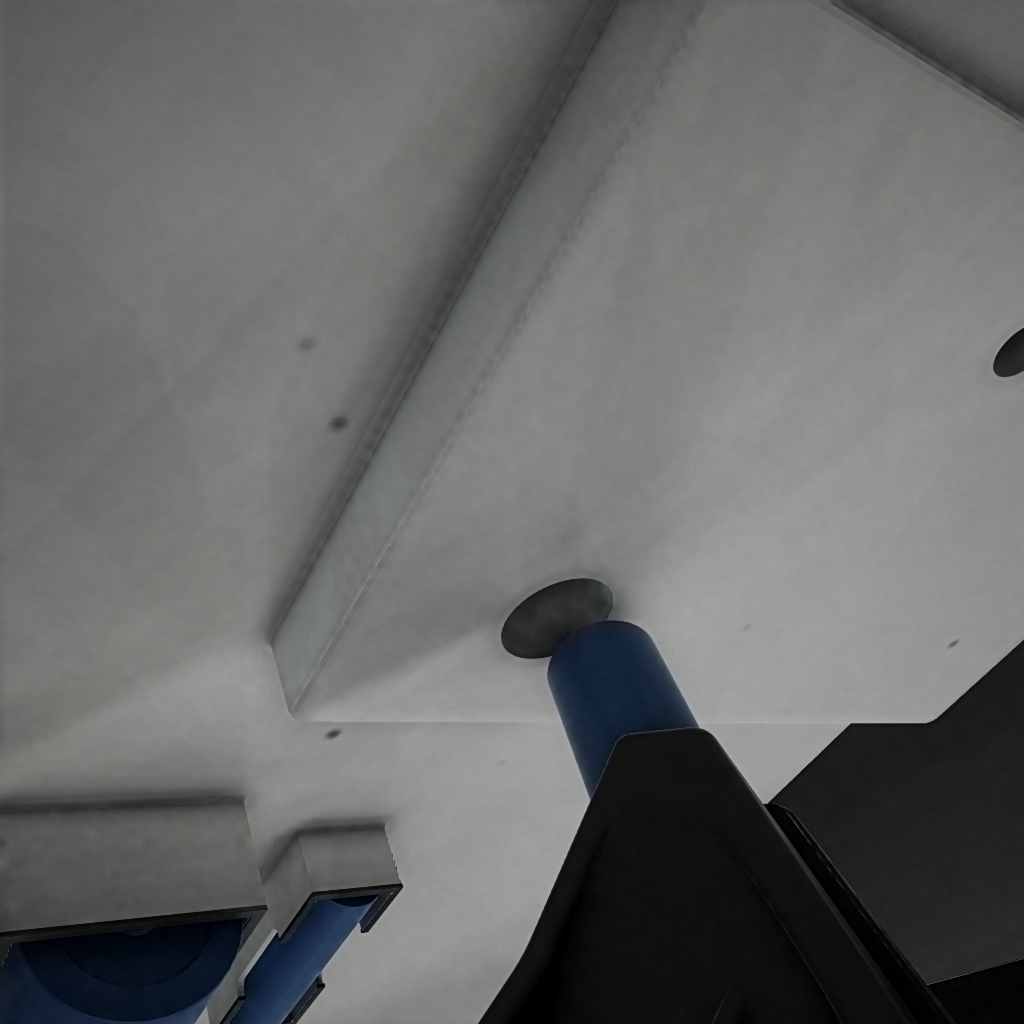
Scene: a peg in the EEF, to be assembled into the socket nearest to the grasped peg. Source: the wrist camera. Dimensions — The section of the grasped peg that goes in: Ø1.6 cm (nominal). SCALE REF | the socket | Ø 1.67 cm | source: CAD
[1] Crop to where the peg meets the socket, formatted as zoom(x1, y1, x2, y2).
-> zoom(440, 540, 710, 810)
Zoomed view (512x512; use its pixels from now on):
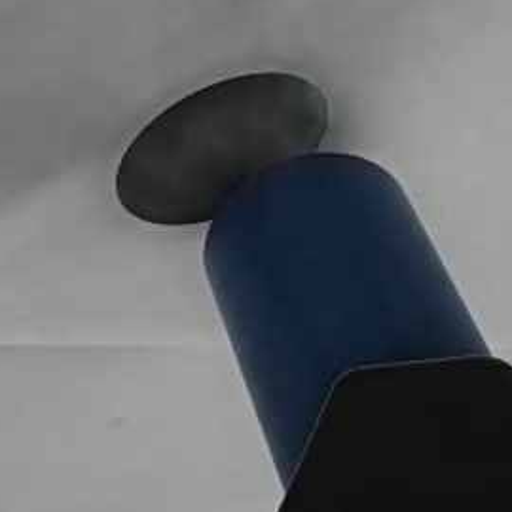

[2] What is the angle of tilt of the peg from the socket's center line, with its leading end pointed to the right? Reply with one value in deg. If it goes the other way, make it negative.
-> 2.6

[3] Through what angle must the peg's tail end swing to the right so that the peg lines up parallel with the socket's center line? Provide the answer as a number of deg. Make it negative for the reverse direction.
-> 2.6

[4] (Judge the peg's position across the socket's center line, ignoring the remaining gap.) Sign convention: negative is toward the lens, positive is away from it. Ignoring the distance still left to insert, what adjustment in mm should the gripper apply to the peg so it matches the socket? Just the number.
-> -4.5

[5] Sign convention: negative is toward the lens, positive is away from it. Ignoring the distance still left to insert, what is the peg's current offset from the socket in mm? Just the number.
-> 4.5

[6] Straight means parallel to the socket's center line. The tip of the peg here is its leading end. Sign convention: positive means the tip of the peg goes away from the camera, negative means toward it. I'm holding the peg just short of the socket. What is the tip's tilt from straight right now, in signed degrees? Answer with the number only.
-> 19.6

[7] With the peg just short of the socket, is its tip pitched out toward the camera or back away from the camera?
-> Back away from the camera

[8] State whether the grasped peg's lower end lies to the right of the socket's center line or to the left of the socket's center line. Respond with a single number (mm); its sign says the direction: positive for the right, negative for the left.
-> 2.6

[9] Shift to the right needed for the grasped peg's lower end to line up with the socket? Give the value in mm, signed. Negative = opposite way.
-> -2.6

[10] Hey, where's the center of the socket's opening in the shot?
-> (223, 152)

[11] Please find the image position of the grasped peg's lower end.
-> (307, 238)

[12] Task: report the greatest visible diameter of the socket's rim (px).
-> 225

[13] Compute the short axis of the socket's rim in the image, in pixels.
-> 123

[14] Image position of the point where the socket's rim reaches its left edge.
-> (122, 204)

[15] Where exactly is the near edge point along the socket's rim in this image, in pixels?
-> (193, 94)

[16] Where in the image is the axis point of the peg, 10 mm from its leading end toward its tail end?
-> (345, 325)

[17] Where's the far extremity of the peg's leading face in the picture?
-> (342, 311)

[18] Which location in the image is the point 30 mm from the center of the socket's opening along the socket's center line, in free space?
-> (399, 502)

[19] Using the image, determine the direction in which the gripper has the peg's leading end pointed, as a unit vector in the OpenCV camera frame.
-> [-0.19, -0.48, 0.86]

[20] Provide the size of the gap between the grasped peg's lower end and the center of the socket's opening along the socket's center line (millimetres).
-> 7.0

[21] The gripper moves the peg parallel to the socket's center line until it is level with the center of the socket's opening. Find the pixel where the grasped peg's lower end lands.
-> (269, 166)

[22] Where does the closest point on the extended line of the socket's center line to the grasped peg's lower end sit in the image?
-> (260, 226)

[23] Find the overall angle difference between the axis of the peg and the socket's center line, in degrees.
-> 19.7
